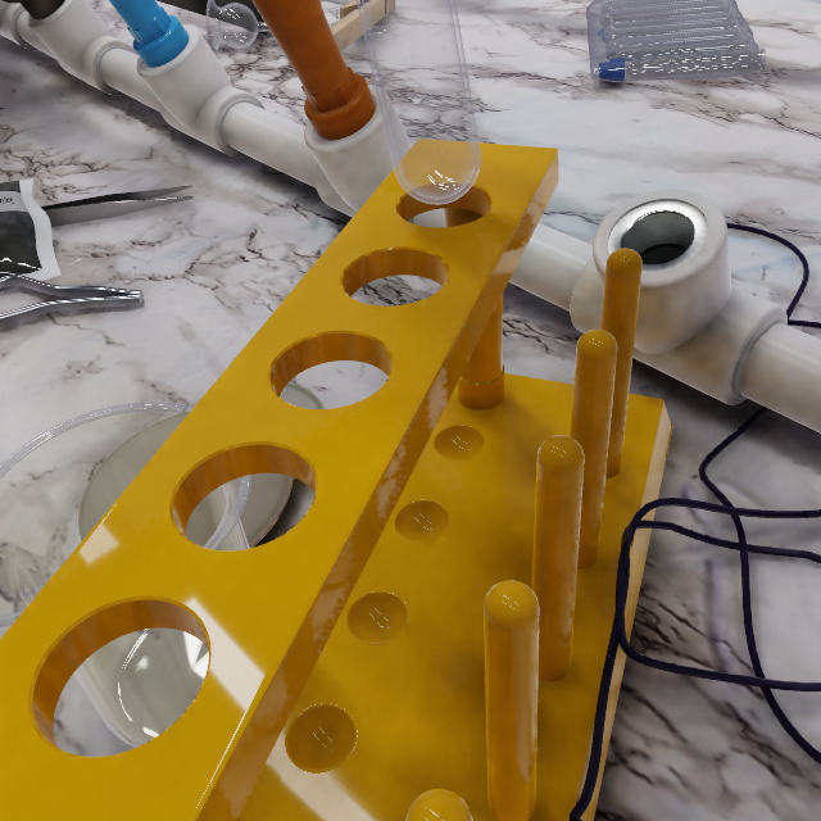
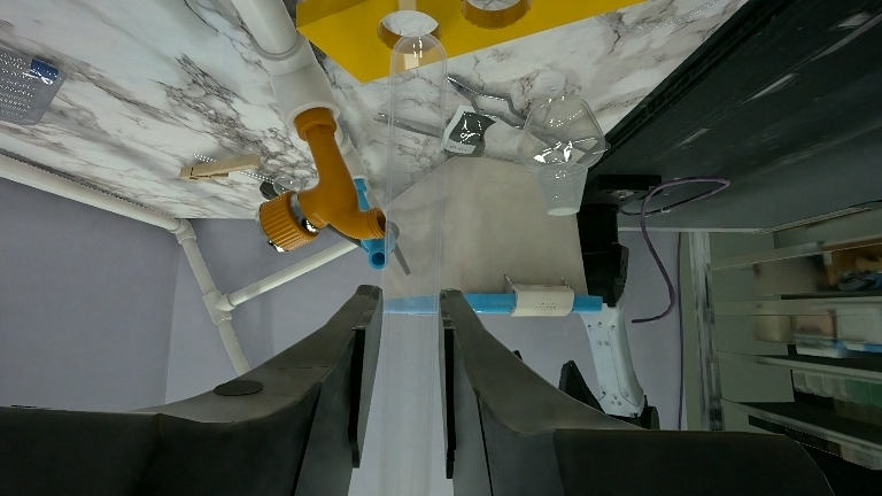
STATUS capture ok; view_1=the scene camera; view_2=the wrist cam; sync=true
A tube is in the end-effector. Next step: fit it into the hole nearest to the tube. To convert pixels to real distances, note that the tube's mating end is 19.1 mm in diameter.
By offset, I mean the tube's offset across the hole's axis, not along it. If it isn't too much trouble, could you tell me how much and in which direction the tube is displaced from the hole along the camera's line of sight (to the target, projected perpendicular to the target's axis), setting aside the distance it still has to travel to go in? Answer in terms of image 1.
5.9 mm toward the camera

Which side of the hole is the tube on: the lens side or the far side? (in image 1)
the lens side

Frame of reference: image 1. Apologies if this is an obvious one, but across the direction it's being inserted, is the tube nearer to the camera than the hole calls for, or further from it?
nearer

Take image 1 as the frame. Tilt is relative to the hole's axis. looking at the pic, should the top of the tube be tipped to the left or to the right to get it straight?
right

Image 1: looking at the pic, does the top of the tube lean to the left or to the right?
left

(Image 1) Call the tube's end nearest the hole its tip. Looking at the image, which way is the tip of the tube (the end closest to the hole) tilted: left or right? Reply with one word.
right

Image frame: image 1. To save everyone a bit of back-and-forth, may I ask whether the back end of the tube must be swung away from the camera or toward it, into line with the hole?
Toward

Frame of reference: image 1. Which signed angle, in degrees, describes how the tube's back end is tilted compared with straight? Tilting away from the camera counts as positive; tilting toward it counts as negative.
+11°
